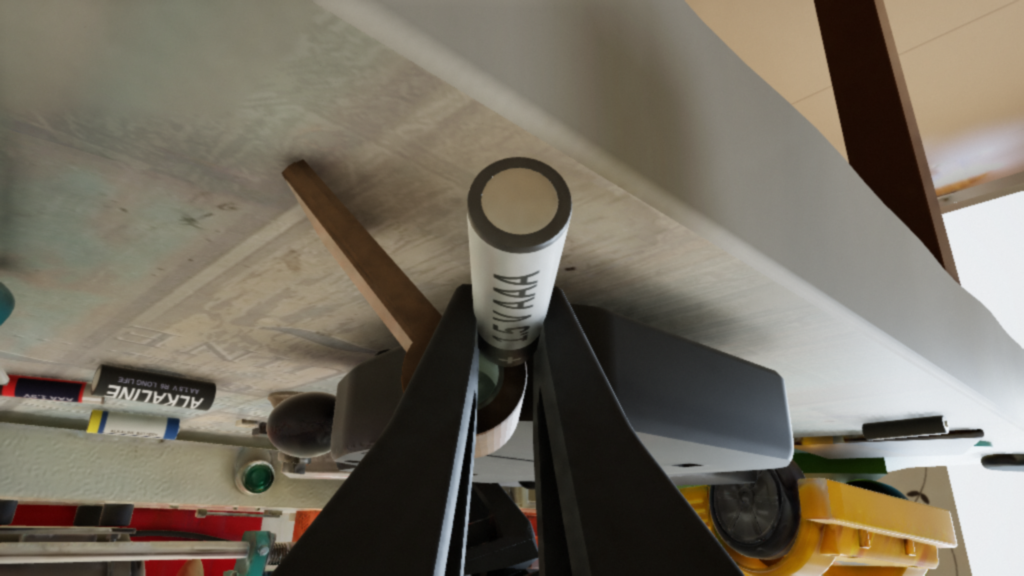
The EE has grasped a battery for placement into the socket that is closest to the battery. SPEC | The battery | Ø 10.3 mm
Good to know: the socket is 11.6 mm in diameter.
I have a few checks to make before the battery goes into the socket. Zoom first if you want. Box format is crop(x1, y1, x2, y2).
crop(370, 210, 620, 460)
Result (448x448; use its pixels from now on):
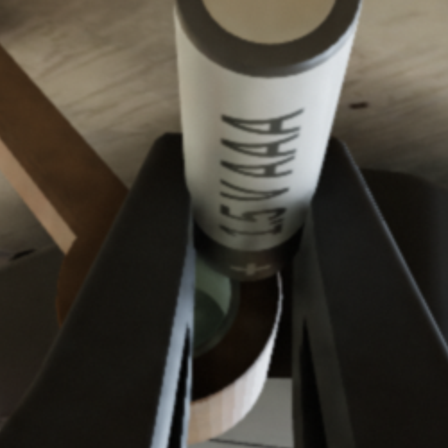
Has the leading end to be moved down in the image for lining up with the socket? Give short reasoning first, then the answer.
Leading end at (246, 231), socket at (169, 291)
Gap along the axis ≈ 6.3 mm
Pushed straight in, it lands at (244, 250)
Its miss has a component of 41.9 px up in the image
Scale that way ≈ 10.24 px/mm
Offset = 41.9 / 10.24 = 4.1 mm
Answer: Yes
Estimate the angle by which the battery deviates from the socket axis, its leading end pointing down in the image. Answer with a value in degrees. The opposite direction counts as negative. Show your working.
Leading end at (246, 231)
30 mm back along its center line: (258, 92)
If it were straight, that would be at (256, 97)
The difference has a component of 5.4 px up in the image
At about 14.0 px/mm, that's 5.4 / 14.0 = 0.4 mm
Its back end leans asin(0.4 / 30) = 1° that way, so its leading end points down in the image
Answer: +1
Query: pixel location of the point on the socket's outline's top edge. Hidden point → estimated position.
(170, 232)
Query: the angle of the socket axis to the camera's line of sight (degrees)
14°
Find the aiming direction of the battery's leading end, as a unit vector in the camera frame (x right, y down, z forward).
[-0.03, 0.38, 0.92]
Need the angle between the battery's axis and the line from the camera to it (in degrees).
18°
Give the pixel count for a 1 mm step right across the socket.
10.6
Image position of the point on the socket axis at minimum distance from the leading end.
(166, 275)
